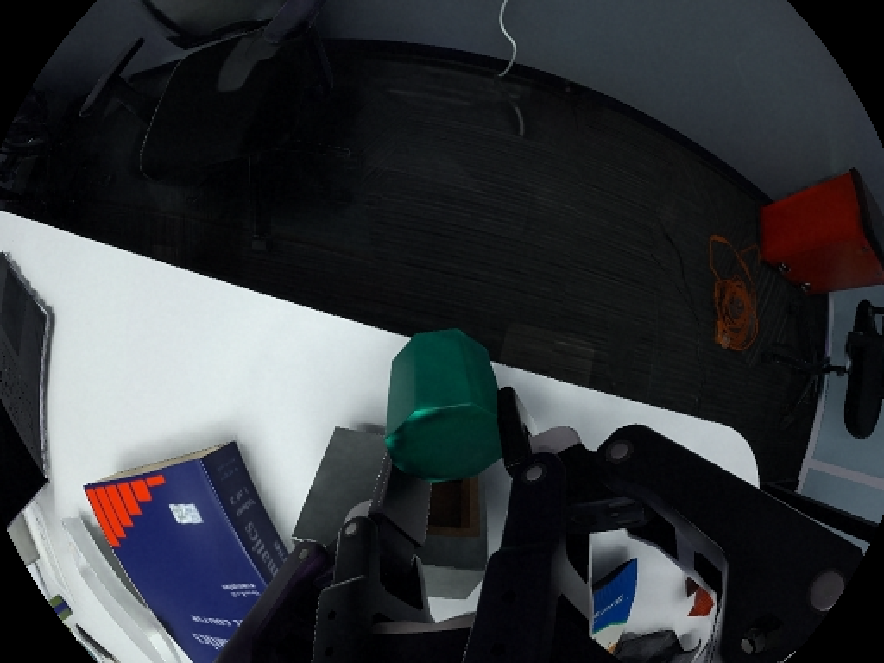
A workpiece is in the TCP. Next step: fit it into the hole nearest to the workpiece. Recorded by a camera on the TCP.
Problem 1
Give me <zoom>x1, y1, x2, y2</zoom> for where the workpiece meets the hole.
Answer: <zoom>280, 330, 570, 620</zoom>
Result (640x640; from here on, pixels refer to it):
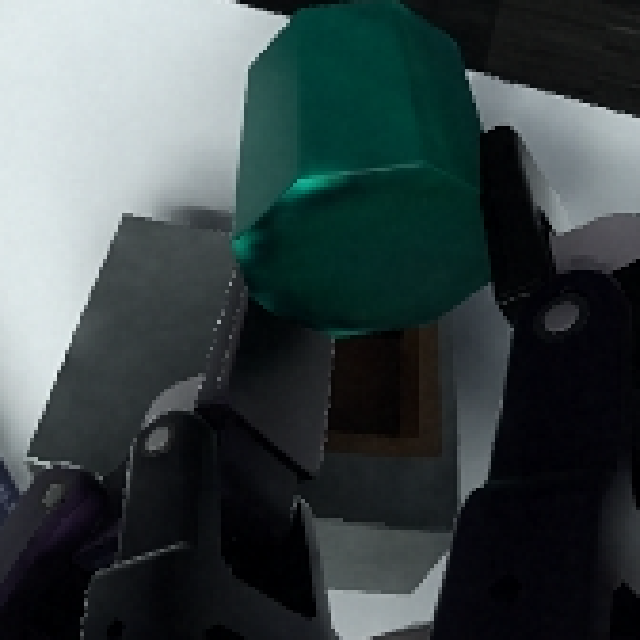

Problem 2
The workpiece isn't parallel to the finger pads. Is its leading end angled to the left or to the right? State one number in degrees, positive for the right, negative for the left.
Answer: -25.6

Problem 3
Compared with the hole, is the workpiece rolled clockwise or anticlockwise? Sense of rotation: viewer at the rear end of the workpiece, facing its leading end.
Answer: anticlockwise

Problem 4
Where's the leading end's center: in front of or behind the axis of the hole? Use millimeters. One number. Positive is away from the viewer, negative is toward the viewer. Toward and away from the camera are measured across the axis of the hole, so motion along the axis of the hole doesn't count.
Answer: -1.0

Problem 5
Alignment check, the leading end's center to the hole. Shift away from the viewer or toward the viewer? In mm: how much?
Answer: away, 1.0 mm

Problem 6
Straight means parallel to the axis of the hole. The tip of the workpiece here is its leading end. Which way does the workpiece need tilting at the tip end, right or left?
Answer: Left

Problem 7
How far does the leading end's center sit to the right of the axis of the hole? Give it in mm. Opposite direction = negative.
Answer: 3.7

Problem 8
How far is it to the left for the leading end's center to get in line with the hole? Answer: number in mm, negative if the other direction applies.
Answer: 3.7

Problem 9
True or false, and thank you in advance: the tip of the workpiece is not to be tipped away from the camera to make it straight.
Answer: True

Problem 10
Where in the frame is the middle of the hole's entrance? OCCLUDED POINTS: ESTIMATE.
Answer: (328, 347)

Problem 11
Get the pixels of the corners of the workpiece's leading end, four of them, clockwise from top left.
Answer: (317, 165), (410, 154), (439, 326), (324, 339)

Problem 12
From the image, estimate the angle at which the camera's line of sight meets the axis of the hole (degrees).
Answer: 34.9°

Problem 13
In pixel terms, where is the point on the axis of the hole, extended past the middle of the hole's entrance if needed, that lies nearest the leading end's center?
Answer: (352, 230)

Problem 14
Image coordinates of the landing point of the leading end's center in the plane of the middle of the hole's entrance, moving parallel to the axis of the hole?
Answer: (344, 355)
